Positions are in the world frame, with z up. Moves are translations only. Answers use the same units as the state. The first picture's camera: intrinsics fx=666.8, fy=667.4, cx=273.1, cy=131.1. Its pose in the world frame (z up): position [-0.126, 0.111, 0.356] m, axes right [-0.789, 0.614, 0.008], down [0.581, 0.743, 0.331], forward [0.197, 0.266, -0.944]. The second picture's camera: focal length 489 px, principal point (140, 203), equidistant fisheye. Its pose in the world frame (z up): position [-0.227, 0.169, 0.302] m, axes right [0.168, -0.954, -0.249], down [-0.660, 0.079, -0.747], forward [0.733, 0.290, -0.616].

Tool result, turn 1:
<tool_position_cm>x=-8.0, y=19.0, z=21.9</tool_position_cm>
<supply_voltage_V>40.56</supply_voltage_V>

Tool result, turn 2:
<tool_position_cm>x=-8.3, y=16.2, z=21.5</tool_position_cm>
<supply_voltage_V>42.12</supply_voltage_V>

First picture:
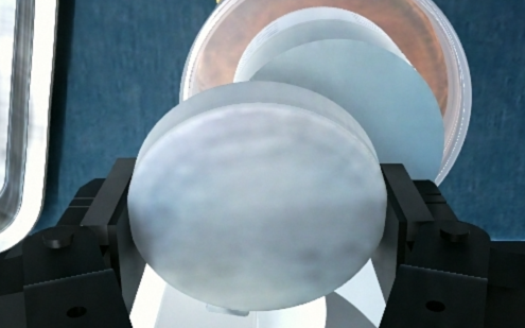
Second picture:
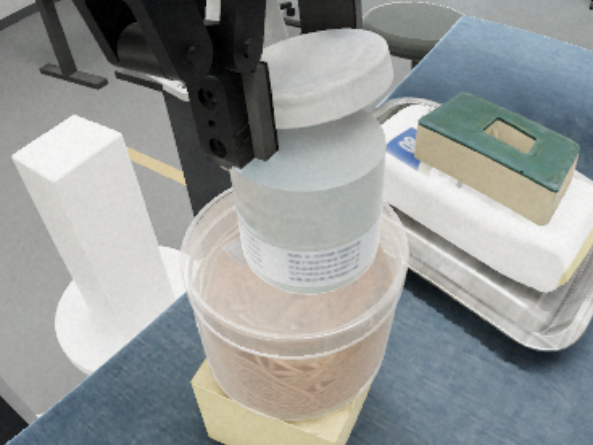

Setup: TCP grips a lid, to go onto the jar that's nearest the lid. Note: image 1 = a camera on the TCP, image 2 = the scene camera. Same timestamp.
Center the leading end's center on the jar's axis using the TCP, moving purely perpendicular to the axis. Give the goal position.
x=-10.0, y=16.7, z=21.5
